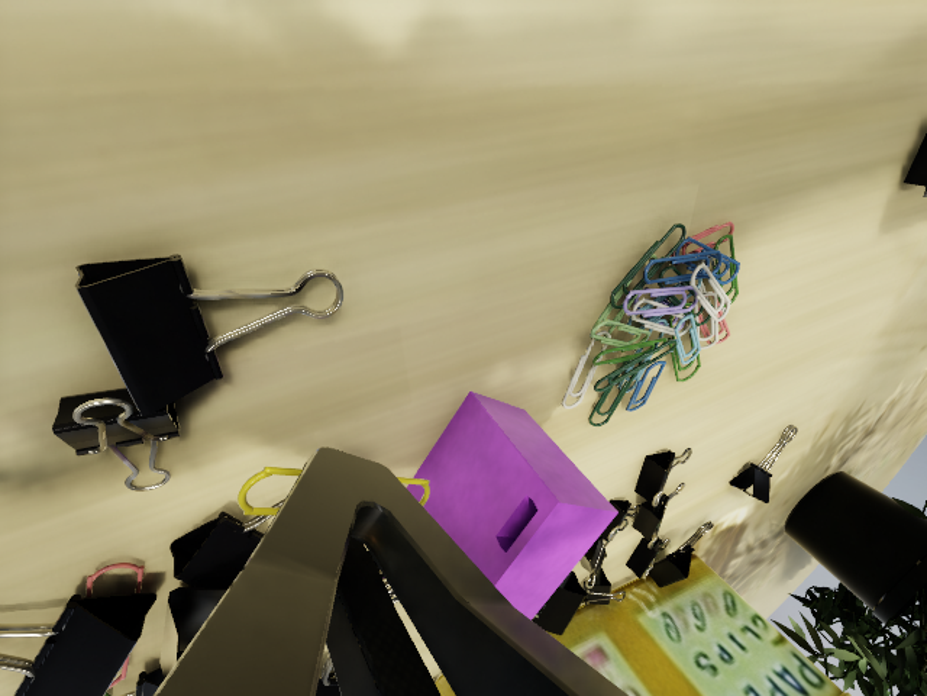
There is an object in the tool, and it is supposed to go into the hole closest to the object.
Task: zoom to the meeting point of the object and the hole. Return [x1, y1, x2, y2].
[380, 390, 570, 580]
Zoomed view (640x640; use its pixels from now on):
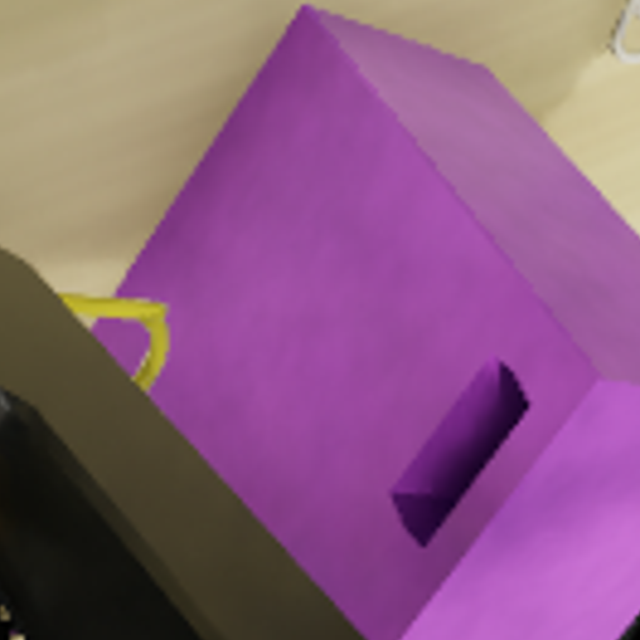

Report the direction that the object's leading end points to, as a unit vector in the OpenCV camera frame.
[0.67, 0.27, 0.69]

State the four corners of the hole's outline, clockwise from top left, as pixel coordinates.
(495, 347), (534, 401), (419, 554), (385, 496)

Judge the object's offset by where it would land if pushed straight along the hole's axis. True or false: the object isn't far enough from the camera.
False

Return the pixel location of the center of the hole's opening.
(457, 450)

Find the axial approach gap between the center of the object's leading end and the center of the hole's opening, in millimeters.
28 mm

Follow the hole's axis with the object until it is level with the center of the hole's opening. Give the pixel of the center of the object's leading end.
(437, 410)
